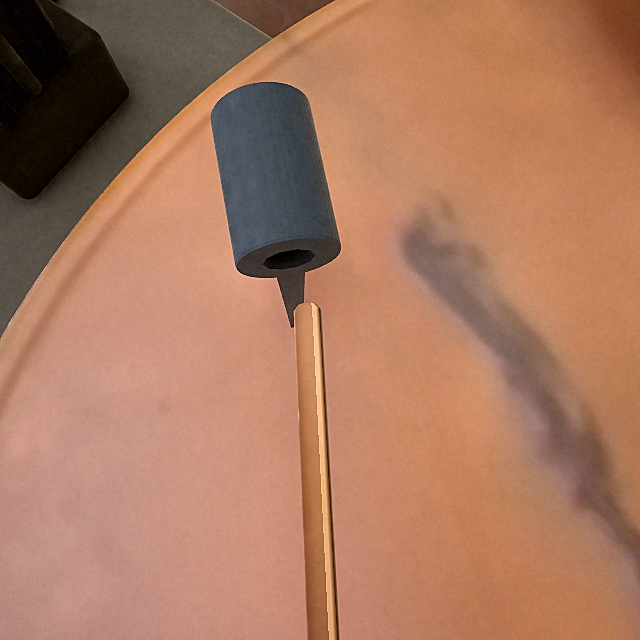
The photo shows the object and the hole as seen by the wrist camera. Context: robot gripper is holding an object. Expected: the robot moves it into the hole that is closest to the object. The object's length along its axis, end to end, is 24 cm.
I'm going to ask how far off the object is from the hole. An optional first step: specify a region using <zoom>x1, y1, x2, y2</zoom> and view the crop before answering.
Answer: <zoom>170, 220, 390, 440</zoom>
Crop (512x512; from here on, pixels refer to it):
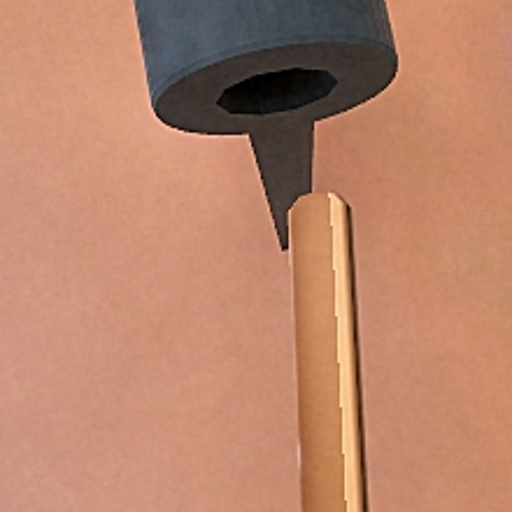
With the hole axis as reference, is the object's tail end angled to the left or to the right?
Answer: Left
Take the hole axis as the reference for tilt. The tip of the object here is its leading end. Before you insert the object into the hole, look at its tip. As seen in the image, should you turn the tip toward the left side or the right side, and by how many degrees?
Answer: The left side, 8 degrees
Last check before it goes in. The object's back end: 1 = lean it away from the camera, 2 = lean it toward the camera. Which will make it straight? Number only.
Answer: 1
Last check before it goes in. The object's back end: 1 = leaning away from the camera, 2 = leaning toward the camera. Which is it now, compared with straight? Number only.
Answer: 2
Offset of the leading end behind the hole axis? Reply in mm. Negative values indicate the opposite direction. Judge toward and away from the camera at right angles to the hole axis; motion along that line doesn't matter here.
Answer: 6.9
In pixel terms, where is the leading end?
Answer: [319, 201]
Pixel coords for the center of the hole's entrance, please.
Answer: [277, 92]
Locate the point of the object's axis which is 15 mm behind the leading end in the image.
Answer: [327, 366]
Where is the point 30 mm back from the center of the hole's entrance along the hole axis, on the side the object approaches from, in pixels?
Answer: [346, 444]
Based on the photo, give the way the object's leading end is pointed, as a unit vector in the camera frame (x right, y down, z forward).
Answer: [-0.05, -0.95, 0.32]
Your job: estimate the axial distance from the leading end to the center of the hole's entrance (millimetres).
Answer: 8.3 mm
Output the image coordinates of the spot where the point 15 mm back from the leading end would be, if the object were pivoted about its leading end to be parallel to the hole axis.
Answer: [352, 366]
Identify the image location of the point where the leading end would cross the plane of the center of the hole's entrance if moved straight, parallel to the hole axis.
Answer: [302, 113]
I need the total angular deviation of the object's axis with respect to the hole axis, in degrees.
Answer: 10°
